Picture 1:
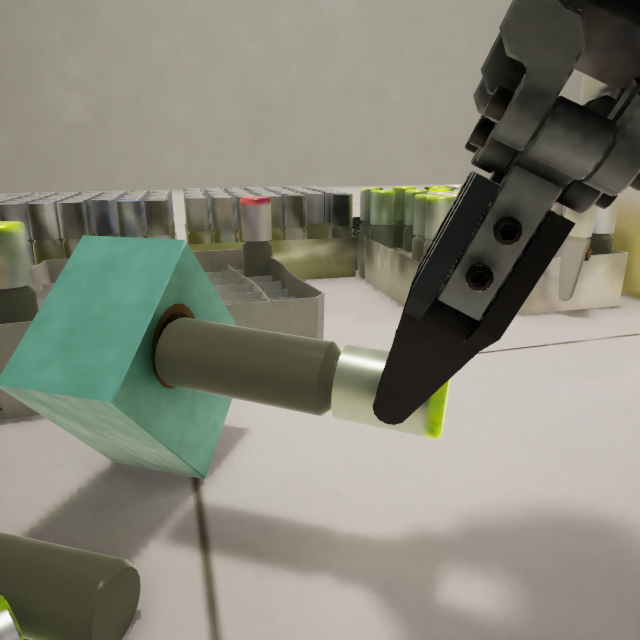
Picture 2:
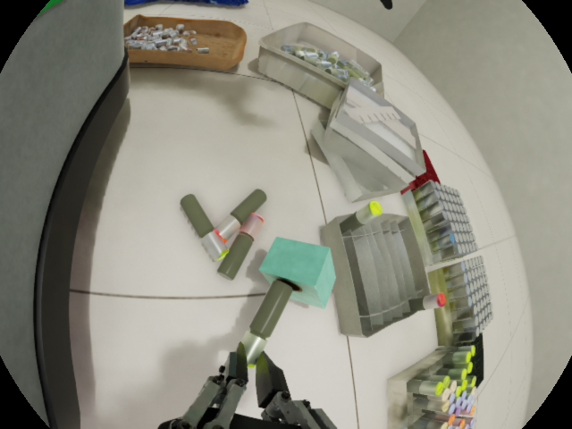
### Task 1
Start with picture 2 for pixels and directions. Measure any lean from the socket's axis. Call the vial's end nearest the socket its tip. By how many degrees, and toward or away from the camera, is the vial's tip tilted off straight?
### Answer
3 degrees, toward the camera.
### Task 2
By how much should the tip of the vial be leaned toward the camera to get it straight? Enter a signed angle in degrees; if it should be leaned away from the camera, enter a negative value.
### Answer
-3°
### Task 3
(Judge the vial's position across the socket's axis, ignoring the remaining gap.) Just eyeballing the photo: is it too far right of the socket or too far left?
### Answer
It's too far left.
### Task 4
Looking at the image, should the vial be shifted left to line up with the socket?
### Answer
No
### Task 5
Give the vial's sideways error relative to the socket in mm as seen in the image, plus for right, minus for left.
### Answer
-5.0 mm
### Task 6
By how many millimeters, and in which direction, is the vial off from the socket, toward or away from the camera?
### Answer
2.2 mm toward the camera
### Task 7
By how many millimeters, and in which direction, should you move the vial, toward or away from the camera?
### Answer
2.2 mm away from the camera
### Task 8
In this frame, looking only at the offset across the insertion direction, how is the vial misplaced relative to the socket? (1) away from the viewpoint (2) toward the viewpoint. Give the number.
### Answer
2
